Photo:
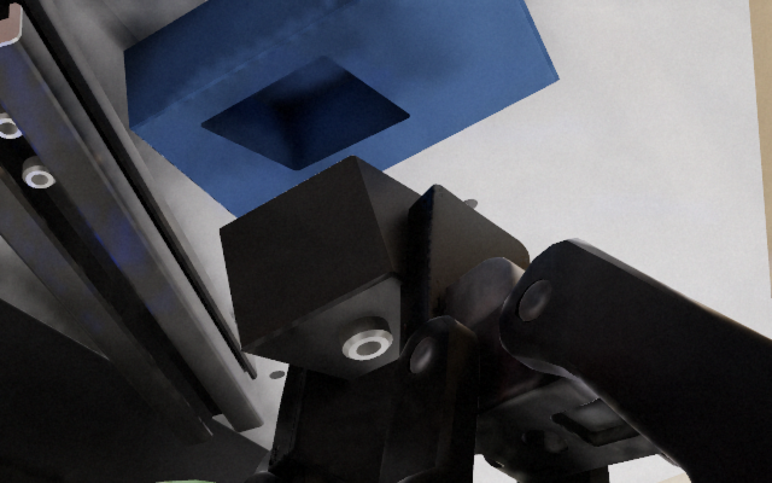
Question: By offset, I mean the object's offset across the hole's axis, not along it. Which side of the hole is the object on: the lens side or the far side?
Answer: the lens side
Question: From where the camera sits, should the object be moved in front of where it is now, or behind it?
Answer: behind
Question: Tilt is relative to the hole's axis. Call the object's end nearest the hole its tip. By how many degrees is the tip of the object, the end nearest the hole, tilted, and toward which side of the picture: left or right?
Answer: 2° to the left
